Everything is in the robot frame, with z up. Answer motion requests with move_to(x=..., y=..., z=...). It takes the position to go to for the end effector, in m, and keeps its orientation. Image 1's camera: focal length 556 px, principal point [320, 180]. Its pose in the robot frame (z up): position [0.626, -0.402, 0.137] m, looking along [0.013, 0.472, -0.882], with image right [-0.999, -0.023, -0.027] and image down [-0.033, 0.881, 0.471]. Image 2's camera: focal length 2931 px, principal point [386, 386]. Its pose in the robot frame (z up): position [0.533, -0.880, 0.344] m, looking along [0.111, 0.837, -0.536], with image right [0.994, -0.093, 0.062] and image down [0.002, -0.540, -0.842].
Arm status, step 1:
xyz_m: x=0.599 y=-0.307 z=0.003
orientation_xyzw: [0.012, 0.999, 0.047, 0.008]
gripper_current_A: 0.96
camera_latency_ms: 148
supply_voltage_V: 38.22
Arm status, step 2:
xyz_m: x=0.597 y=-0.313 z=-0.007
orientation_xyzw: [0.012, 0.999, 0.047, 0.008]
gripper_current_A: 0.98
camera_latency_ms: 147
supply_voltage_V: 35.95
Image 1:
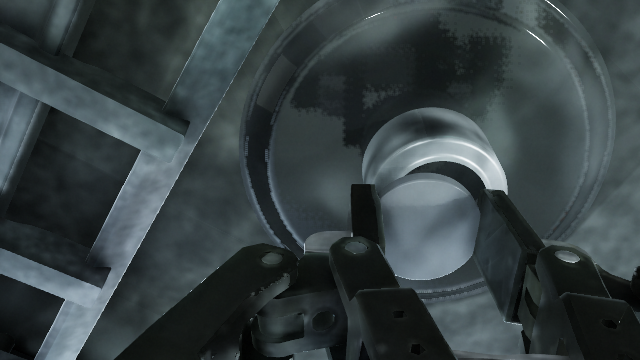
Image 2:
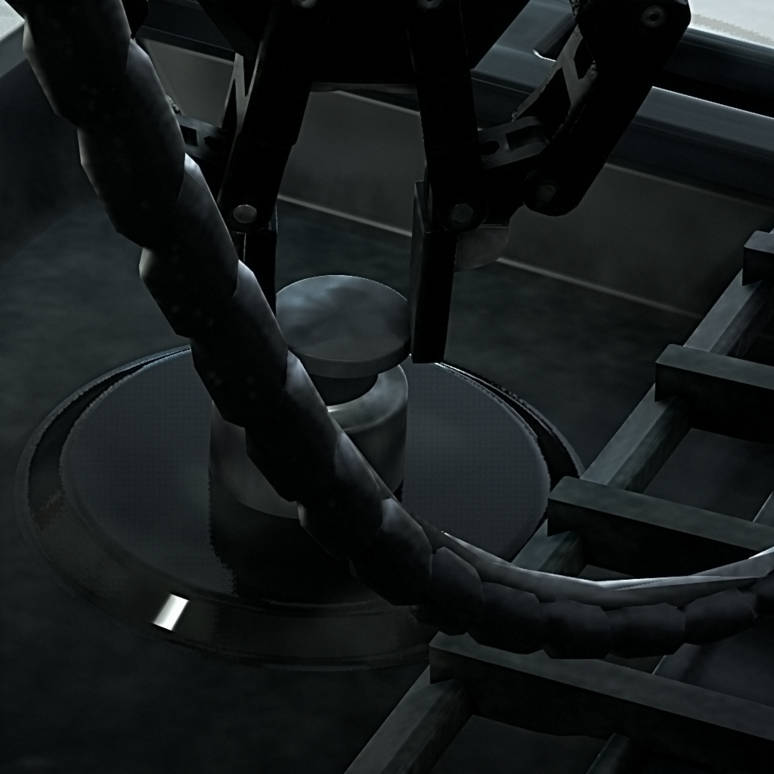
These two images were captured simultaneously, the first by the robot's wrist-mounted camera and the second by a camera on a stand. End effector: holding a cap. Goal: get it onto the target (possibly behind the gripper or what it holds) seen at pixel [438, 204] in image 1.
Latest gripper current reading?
0.98 A
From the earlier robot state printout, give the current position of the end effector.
x=0.597 y=-0.313 z=-0.007
